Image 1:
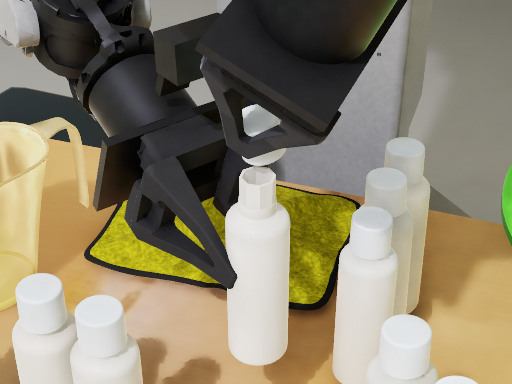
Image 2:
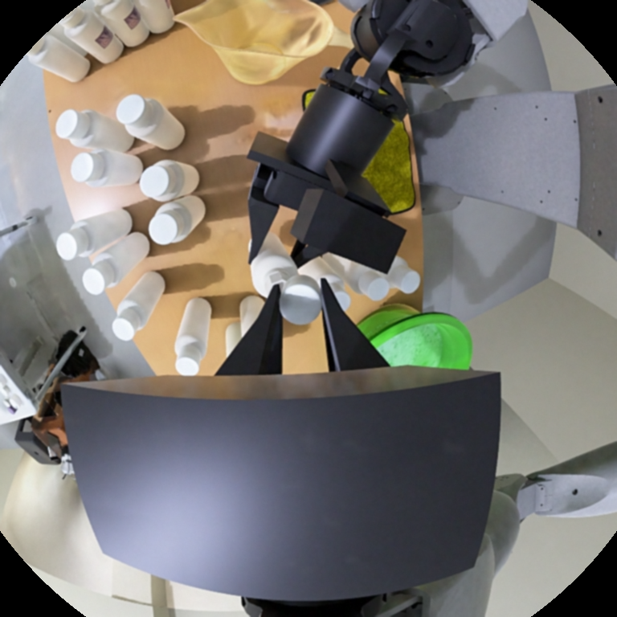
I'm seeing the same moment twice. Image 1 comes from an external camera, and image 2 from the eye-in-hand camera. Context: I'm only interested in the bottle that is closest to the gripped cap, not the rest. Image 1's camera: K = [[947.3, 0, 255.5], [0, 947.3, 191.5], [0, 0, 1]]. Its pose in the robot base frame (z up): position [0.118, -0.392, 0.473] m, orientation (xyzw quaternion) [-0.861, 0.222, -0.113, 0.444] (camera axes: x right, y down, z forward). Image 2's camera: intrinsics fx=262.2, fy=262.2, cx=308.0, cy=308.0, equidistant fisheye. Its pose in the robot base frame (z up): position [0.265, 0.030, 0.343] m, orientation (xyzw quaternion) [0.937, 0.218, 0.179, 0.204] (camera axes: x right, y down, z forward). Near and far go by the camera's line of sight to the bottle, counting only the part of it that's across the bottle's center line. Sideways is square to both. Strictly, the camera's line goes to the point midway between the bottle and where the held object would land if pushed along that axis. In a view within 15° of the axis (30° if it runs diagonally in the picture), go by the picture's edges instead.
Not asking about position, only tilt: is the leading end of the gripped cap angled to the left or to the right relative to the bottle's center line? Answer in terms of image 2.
right

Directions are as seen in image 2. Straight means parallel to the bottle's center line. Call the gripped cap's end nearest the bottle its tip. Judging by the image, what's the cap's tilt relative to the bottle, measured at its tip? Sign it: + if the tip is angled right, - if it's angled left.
11°

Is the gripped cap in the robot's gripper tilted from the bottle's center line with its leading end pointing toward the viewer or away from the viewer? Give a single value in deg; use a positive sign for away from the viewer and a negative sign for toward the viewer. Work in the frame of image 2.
12

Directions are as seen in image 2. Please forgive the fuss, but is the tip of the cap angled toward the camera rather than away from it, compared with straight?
No

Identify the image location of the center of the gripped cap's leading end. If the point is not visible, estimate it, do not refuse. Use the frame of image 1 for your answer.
[264, 150]

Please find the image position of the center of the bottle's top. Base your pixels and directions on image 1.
[257, 176]

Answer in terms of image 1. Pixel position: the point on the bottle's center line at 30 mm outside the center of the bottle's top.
[257, 128]

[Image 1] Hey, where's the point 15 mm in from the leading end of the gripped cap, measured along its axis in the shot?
[257, 129]

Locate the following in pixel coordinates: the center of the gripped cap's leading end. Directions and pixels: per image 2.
[301, 293]

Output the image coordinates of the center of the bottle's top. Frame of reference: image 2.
[281, 293]

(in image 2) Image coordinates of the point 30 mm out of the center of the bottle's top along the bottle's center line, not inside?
[289, 314]

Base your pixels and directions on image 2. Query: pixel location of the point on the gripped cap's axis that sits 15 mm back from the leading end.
[300, 301]

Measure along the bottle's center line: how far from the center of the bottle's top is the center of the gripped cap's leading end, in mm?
9.2 mm

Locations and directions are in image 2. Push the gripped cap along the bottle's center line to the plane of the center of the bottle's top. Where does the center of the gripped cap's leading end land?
[298, 287]

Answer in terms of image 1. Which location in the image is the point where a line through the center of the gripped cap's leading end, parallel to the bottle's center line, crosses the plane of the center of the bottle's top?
[264, 164]
